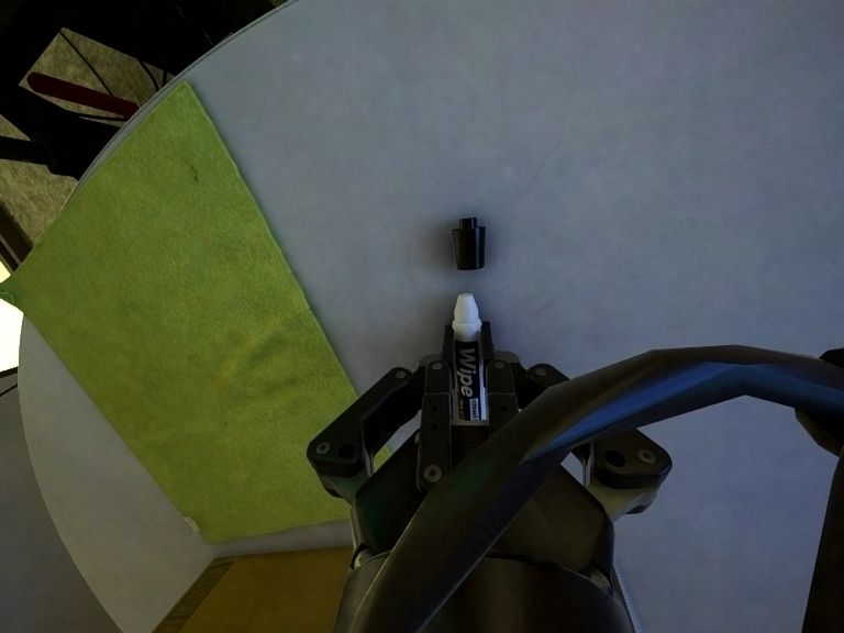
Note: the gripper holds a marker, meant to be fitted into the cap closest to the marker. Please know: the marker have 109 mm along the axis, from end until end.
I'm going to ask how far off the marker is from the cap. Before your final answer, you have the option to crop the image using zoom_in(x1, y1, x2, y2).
zoom_in(400, 240, 520, 360)
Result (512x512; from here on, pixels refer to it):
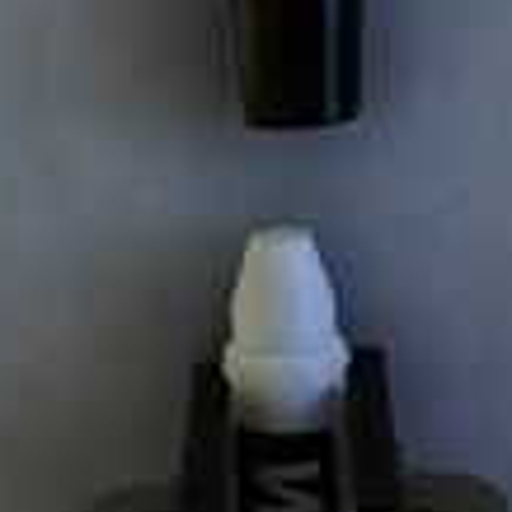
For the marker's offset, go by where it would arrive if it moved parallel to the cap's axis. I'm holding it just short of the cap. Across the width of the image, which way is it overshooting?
To the left.
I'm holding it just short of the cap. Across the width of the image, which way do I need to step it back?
To the right.
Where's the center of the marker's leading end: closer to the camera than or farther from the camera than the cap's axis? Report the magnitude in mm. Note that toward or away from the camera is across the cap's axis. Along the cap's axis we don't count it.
Can't tell exactly from this view: somewhere between 17 mm closer and 0 mm. I'd look again from closer, or from another side.
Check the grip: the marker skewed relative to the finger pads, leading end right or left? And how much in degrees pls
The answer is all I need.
0°
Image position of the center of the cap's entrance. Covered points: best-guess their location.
(300, 119)
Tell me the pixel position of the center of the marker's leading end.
(279, 234)
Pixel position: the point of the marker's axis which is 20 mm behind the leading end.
(286, 367)
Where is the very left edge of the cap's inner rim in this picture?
(247, 123)
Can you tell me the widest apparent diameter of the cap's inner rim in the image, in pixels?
108
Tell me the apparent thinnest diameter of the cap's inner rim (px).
17
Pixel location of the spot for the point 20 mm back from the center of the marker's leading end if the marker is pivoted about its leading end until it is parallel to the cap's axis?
(287, 366)
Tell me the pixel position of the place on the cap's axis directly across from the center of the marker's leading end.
(306, 228)
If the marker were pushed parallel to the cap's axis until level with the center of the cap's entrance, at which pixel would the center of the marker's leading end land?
(272, 124)
